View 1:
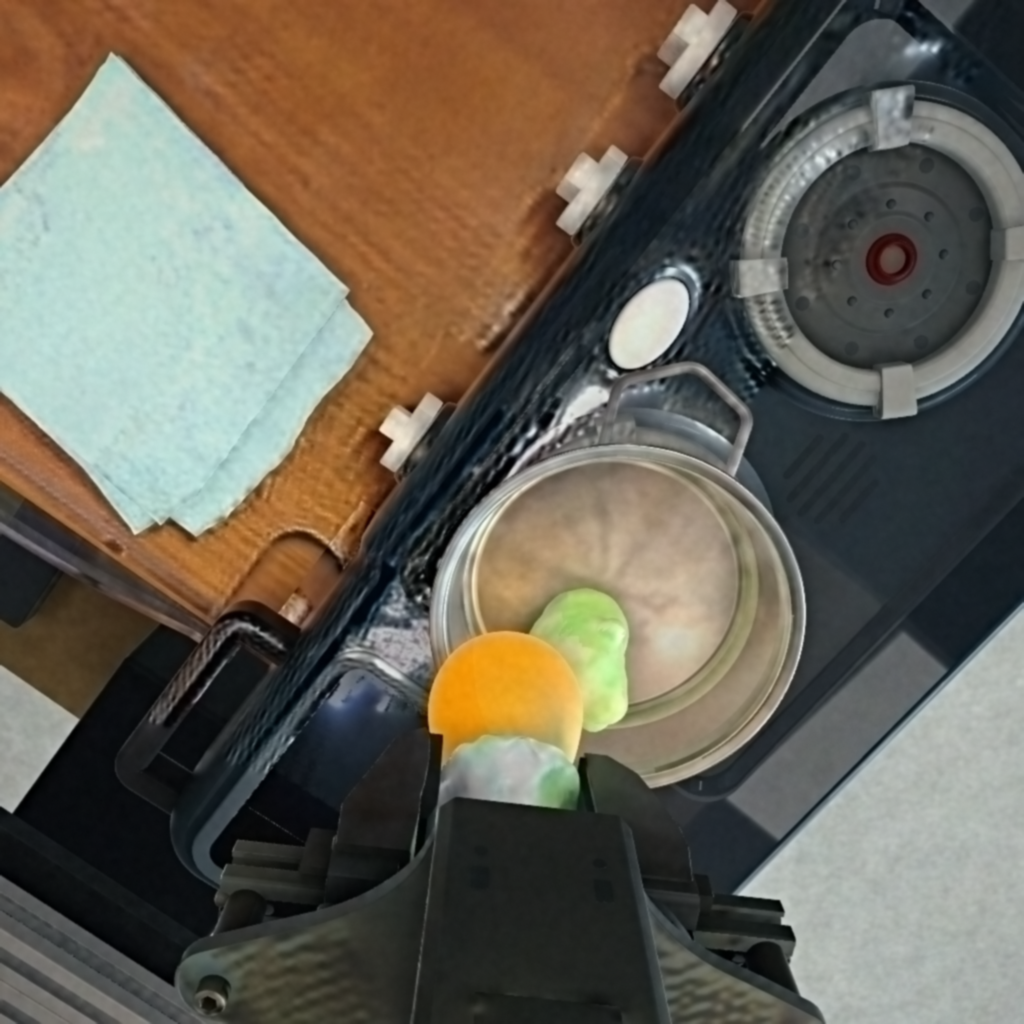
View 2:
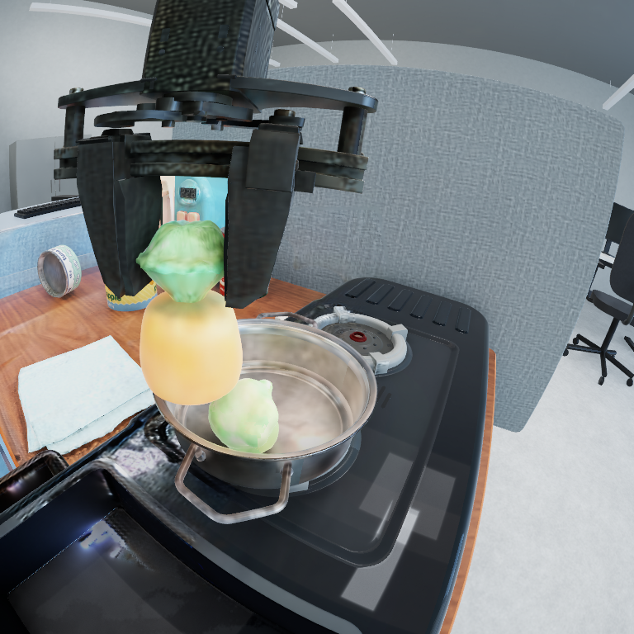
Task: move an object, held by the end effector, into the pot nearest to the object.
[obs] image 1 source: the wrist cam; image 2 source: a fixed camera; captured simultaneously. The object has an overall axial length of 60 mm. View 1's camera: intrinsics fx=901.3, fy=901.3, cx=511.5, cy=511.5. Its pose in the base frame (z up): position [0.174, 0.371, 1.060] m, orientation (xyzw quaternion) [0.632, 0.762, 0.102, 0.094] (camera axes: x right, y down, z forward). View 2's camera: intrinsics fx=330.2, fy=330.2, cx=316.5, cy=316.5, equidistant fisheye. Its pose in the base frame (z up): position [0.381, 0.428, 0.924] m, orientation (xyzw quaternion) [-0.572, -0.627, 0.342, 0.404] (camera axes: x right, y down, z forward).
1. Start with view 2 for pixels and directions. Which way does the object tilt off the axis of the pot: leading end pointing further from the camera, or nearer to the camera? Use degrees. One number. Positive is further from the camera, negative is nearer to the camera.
1
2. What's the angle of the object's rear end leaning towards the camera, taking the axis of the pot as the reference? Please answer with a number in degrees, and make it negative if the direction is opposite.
1
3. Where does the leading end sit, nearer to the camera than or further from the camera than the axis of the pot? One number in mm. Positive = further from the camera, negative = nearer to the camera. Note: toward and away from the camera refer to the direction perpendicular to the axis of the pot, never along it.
-13.2
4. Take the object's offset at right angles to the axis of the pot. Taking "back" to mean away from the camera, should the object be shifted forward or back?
back
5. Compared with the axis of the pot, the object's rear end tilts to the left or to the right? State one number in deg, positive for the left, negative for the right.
-1
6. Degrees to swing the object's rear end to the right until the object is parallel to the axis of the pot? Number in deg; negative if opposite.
-1
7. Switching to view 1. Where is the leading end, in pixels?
(505, 693)
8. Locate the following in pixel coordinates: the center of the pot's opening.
(617, 628)
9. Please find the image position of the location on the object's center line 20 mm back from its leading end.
(505, 733)
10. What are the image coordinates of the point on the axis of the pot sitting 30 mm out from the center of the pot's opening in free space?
(629, 679)
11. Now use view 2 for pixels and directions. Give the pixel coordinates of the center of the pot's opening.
(265, 370)
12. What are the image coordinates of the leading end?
(192, 375)
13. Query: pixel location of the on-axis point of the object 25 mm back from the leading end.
(188, 318)
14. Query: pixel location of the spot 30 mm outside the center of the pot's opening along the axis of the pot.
(269, 308)
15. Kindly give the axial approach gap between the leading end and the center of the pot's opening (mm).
7.6
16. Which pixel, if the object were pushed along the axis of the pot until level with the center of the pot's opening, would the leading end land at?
(194, 390)
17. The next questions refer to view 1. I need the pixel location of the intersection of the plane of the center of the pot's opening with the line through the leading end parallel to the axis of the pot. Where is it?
(506, 680)
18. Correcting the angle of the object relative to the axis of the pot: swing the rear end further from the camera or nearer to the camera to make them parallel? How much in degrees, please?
1 degree nearer
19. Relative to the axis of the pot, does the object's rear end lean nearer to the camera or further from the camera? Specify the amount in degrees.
1 degree further
